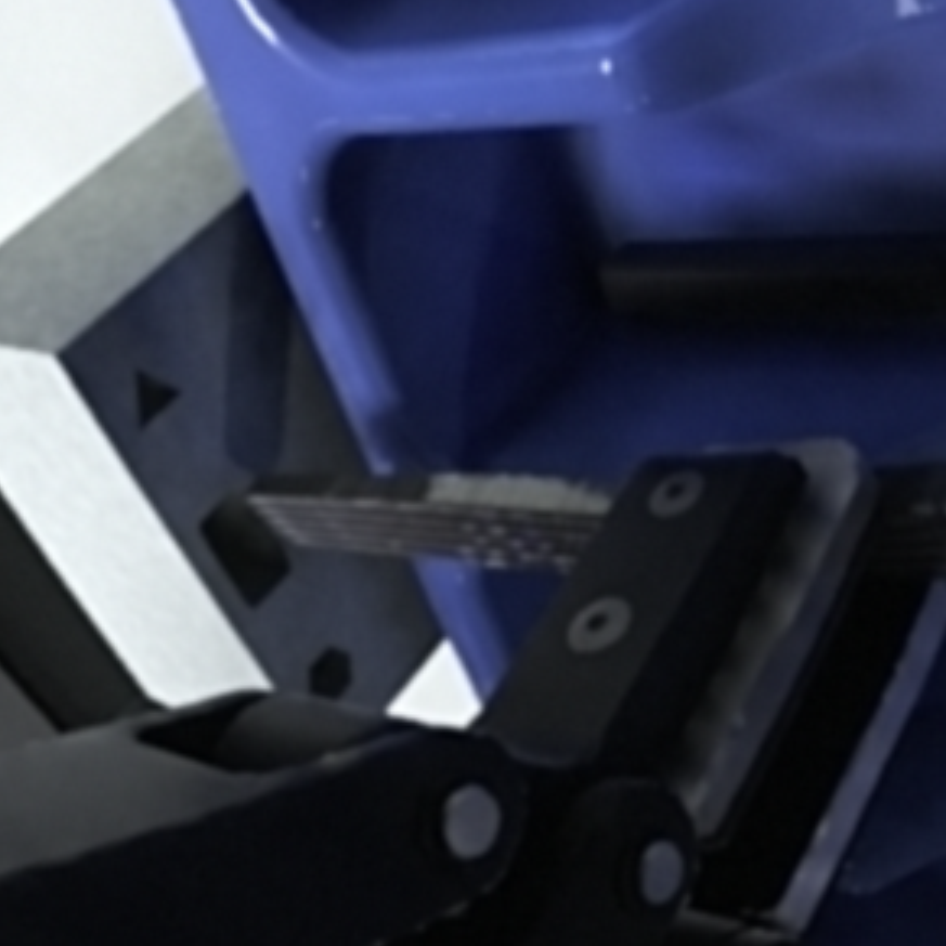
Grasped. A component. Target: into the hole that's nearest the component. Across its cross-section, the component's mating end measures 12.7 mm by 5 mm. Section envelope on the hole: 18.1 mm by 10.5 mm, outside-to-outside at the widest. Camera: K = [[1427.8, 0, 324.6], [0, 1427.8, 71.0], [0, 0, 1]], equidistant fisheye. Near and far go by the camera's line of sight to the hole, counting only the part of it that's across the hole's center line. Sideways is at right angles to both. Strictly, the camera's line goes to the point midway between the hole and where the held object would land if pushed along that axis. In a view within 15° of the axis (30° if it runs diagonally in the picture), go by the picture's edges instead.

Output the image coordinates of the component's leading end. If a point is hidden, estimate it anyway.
[274, 508]
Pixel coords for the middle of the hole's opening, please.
[246, 547]
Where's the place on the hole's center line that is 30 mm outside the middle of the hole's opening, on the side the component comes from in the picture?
[390, 586]
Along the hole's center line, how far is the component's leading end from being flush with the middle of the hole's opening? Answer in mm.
6.9 mm
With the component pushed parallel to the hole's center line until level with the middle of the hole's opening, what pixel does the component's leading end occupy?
[244, 501]
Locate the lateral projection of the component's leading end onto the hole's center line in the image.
[276, 555]
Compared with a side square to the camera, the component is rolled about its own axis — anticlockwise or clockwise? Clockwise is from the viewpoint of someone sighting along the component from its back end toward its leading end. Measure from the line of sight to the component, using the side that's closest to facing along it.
Clockwise
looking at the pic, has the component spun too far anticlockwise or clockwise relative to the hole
anticlockwise
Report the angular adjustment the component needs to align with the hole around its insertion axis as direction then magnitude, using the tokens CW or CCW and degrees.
CW 10
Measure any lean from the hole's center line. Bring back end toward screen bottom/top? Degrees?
Toward screen bottom, 5°
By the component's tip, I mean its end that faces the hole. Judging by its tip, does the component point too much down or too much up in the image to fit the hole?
down
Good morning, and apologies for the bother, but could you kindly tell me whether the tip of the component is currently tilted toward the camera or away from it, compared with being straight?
Away
